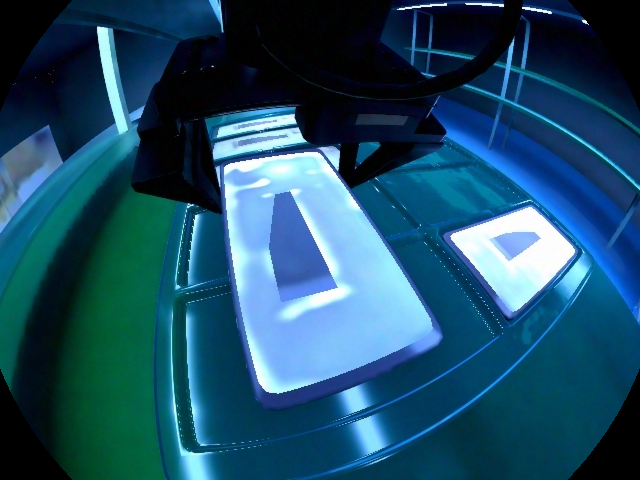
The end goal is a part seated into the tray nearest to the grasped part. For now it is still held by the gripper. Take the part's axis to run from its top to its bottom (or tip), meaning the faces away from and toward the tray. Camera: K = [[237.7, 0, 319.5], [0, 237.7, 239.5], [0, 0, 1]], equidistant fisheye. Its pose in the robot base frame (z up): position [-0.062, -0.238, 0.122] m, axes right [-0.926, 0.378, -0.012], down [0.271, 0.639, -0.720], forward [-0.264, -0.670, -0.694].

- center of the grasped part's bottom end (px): (300, 229)
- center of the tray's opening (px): (310, 260)
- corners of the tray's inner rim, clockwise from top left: (191, 207), (366, 172), (501, 335), (189, 450)
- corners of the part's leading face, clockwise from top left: (220, 165), (319, 151), (443, 342), (262, 415)
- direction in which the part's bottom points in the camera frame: [-0.08, 0.66, 0.75]
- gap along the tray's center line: 26 mm
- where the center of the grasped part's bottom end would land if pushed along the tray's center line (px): (303, 259)

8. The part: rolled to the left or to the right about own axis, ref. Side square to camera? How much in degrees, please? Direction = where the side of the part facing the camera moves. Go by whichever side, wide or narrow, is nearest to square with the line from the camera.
right, 18 deg

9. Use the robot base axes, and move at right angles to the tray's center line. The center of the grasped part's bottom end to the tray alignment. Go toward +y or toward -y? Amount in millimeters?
+y, 3 mm

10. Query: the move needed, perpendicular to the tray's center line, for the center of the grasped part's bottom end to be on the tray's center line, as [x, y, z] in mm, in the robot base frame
[-4.2, 2.9, 0.0]

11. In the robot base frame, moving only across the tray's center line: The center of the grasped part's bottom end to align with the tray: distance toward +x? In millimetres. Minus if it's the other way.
-4

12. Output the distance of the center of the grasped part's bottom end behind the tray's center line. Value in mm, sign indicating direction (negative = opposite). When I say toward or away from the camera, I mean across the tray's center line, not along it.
+2

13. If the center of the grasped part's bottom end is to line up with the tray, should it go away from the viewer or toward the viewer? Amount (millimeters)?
toward, 2 mm

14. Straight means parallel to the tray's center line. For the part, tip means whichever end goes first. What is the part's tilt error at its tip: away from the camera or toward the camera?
The tip is off by 5° away from the camera.

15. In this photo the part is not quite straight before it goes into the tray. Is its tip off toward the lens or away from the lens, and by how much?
Away from the lens, 5°

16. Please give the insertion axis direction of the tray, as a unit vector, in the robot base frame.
[0.00, 0.00, -1.00]

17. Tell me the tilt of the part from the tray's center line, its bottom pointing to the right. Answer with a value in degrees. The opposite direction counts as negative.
-5

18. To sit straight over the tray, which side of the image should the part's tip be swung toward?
Right

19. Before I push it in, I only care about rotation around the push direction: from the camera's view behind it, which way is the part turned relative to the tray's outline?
Counterclockwise

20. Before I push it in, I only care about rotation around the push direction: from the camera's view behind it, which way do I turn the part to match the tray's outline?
Clockwise
